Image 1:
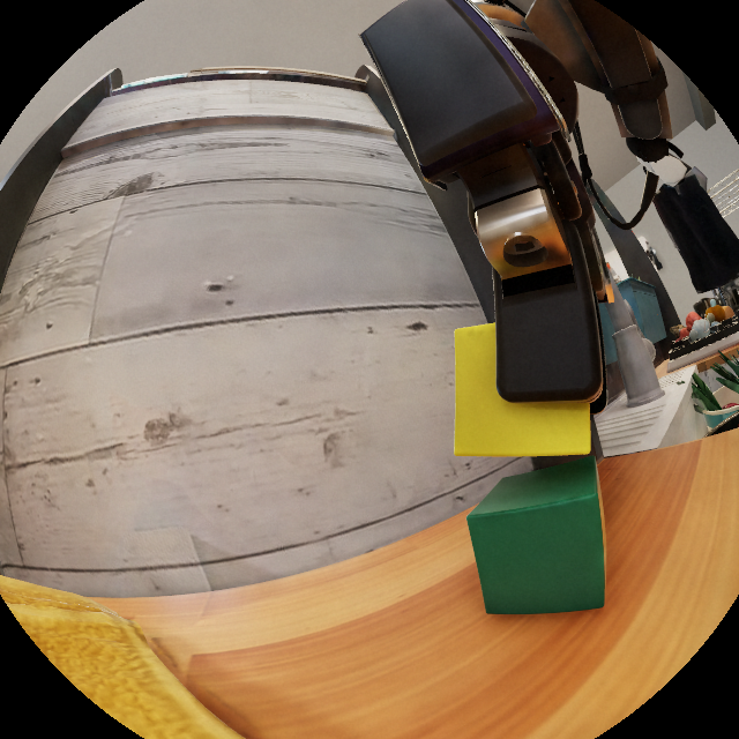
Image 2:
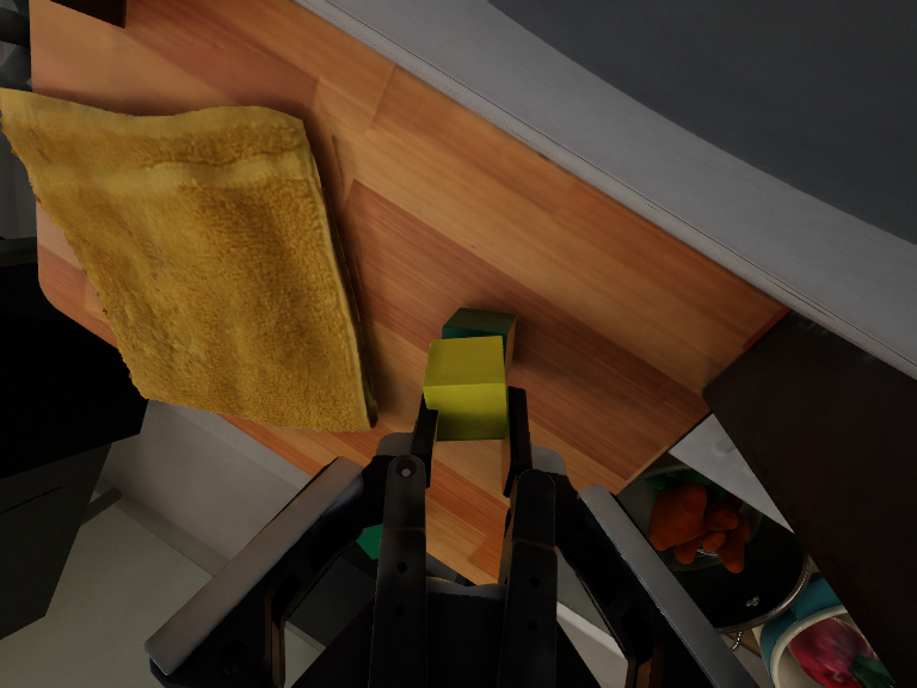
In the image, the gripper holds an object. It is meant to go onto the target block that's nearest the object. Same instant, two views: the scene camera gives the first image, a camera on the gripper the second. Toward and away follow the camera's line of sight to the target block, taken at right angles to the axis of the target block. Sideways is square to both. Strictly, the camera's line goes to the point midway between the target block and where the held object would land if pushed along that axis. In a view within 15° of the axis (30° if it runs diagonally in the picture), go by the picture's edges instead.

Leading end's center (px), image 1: [527, 454]
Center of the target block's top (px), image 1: [539, 484]
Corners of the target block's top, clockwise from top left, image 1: [501, 477], [595, 453], [598, 492], [463, 516]
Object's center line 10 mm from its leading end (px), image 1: [527, 414]
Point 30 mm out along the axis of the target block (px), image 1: [507, 366]
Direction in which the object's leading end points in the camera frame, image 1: [-0.06, 0.97, -0.25]
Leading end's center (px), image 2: [469, 365]
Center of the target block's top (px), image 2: [472, 360]
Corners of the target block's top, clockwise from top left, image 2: [441, 325], [507, 334], [502, 394], [440, 383]
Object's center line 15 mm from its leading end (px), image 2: [468, 388]
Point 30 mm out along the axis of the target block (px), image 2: [453, 392]
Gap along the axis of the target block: 0.8 cm
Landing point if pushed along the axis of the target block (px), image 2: [473, 357]
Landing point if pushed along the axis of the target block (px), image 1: [533, 484]
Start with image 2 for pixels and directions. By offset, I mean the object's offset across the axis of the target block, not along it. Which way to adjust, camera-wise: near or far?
Far.
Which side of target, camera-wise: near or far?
Near.
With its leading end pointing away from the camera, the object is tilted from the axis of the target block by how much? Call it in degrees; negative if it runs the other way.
-6
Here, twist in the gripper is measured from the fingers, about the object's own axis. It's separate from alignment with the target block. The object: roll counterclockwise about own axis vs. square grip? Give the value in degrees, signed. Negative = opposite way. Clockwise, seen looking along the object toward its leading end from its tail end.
+11
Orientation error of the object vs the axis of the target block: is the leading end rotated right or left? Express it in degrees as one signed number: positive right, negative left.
-17
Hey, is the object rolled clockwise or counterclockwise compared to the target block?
Counterclockwise
